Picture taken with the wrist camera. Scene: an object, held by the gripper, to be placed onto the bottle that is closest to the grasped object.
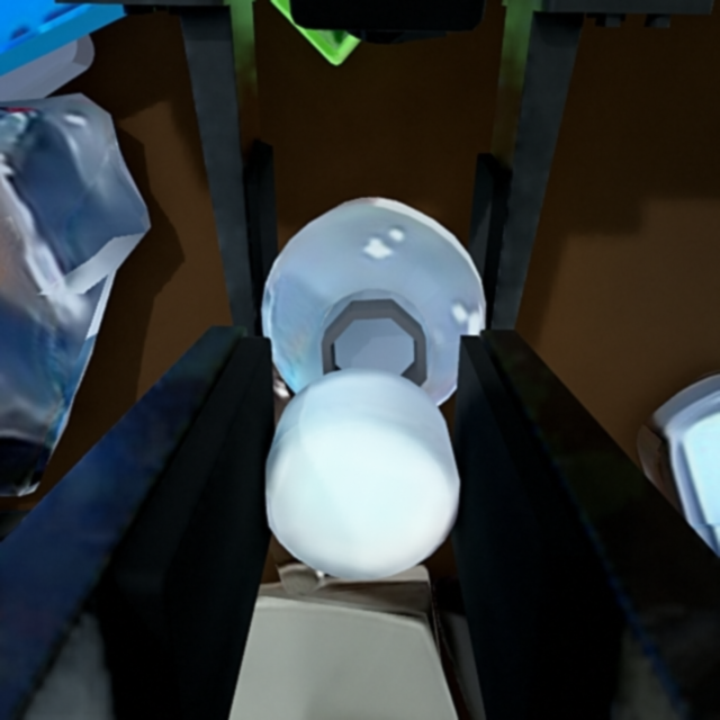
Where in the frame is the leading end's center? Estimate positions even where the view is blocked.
(362, 449)

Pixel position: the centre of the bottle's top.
(374, 362)

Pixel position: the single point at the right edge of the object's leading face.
(449, 449)

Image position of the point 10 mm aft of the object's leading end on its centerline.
(360, 491)

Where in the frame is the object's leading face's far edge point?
(362, 524)

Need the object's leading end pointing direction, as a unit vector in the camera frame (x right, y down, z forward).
[0.02, -0.34, 0.94]

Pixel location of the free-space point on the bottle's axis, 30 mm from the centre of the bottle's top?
(377, 435)

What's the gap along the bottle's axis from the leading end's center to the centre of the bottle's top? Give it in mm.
20.5 mm

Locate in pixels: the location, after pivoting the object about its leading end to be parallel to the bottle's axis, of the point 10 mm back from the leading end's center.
(361, 485)

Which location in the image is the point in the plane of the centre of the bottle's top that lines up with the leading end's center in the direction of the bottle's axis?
(363, 396)

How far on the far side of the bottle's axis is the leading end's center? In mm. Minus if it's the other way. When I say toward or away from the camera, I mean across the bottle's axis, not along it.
5.6

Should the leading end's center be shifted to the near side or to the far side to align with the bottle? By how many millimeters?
near side, 5.6 mm

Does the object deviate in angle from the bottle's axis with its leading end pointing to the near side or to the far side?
near side

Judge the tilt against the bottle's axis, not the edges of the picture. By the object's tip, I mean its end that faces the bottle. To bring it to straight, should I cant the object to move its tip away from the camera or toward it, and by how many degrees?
Tip away from the camera, 5°
